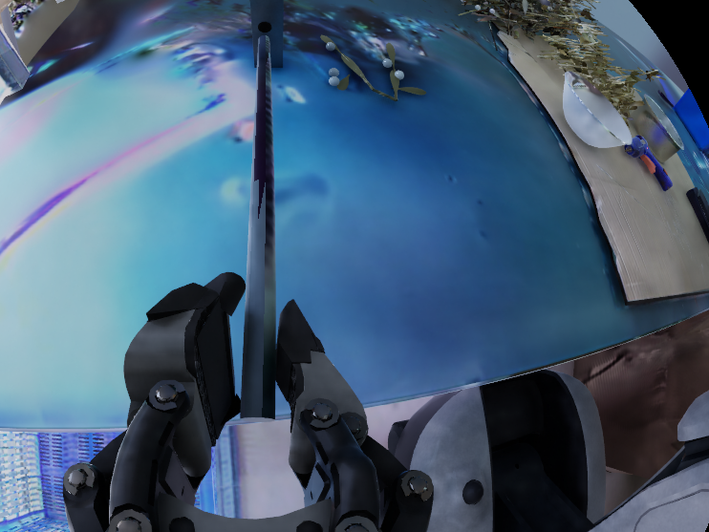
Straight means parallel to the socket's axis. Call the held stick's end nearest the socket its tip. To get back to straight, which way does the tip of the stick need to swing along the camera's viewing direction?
Toward the camera
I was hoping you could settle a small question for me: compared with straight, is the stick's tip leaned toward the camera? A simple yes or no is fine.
No
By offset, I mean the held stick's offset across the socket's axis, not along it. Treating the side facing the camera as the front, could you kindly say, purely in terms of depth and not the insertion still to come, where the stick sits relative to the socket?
Behind it
